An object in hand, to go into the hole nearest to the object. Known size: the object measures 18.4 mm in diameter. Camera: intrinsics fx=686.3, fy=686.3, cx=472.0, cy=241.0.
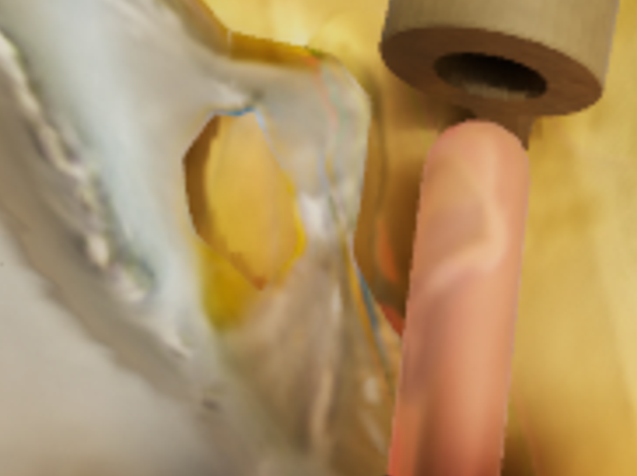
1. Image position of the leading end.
[483, 121]

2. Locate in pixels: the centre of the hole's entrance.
[490, 78]

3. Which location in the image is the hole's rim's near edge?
[494, 55]

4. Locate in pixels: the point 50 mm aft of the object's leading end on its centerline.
[451, 410]

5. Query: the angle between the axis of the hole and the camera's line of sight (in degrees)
70 degrees

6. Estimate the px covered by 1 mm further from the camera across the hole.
2.1

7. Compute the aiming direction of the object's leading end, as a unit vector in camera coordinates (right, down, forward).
[0.11, -0.99, 0.10]

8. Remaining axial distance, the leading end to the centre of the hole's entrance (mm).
6.9 mm

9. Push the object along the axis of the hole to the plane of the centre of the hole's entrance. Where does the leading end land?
[490, 84]

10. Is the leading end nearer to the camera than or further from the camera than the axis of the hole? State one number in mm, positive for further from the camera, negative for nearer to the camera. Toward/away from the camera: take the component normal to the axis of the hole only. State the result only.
2.9

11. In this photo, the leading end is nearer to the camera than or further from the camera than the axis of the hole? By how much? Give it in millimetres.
Further, 2.9 mm
